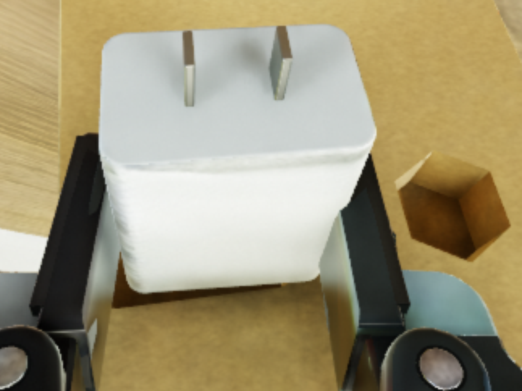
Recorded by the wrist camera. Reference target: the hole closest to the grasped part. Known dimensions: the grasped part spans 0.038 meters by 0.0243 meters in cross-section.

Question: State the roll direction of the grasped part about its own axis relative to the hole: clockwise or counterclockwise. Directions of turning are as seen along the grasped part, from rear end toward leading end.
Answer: Clockwise
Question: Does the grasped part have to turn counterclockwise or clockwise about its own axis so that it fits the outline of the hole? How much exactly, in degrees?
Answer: Counterclockwise, 3 degrees
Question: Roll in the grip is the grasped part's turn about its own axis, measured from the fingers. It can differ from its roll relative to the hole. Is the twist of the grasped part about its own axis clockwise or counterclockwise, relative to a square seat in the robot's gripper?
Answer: Counterclockwise
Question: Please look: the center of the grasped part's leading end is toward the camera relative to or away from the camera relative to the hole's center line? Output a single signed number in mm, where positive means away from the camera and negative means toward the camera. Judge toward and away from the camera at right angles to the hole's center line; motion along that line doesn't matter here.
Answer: 0
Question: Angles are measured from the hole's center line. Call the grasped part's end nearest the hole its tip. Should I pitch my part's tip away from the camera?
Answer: Yes.
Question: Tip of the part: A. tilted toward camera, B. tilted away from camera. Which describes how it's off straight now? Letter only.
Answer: A
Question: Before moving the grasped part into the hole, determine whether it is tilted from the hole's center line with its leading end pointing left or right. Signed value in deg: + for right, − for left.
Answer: 0
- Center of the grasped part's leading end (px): [220, 230]
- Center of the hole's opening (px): [192, 234]
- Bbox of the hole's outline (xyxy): [95, 167, 296, 311]
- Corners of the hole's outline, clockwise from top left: [95, 187], [274, 167], [296, 285], [98, 311]
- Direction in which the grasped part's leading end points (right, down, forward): [-0.03, 0.61, 0.79]
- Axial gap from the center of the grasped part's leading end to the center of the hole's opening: 5 mm
